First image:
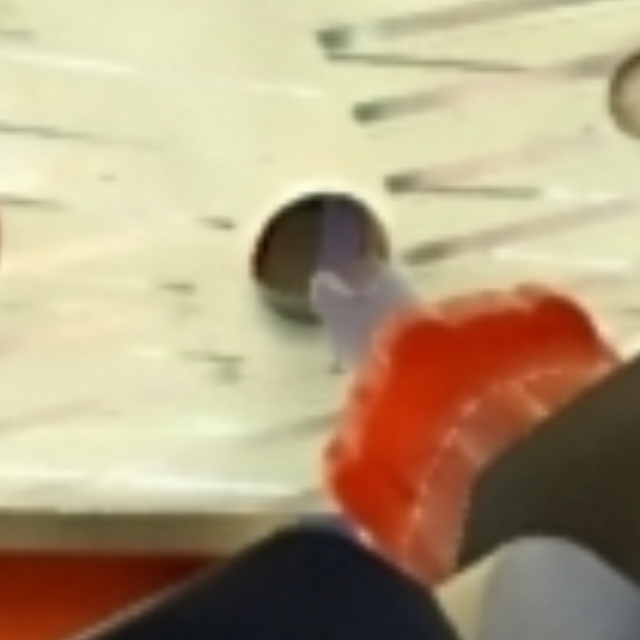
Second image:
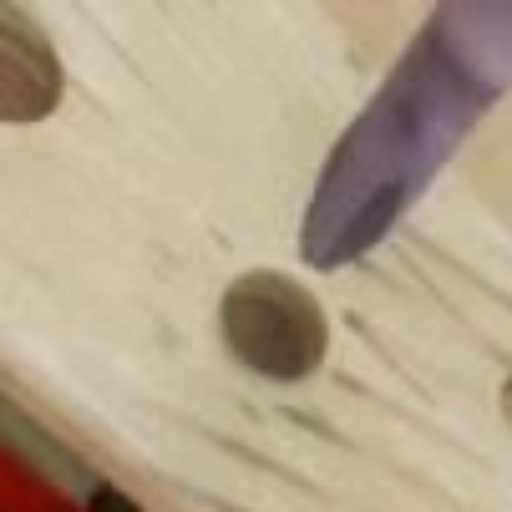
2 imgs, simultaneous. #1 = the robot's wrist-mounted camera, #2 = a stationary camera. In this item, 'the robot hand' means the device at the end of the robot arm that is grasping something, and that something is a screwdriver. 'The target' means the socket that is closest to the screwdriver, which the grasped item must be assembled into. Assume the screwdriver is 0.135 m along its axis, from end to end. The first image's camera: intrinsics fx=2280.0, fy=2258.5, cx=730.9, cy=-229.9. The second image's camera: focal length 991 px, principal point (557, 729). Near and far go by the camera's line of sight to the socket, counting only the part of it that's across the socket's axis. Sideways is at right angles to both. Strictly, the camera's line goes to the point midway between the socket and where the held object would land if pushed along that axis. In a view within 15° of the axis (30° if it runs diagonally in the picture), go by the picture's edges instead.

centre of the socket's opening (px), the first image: (320, 258)
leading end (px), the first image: (337, 284)
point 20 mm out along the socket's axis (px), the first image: (363, 325)
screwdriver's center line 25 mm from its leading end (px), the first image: (394, 343)
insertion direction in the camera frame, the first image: [-0.38, -0.14, 0.92]
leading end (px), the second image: (314, 255)
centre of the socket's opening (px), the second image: (276, 322)
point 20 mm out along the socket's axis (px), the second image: (332, 258)
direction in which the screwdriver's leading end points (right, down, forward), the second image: [-0.60, 0.16, 0.78]
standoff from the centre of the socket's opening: 14.4 mm
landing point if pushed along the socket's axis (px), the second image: (275, 302)
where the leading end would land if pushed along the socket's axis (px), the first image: (307, 238)

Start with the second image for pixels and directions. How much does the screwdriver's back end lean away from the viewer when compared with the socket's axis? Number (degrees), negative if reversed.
7.5

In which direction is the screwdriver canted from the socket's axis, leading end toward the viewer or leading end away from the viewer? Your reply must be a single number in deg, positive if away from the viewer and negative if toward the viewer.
-7.5

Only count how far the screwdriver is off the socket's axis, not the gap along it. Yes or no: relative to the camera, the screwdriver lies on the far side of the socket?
Yes

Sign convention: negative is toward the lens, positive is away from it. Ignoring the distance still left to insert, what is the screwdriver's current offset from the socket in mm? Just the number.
2.2

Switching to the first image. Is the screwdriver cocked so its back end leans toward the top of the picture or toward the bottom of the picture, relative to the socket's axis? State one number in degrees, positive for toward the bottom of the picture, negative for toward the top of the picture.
-7.6

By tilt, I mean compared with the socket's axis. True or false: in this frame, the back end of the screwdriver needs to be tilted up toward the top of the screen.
False
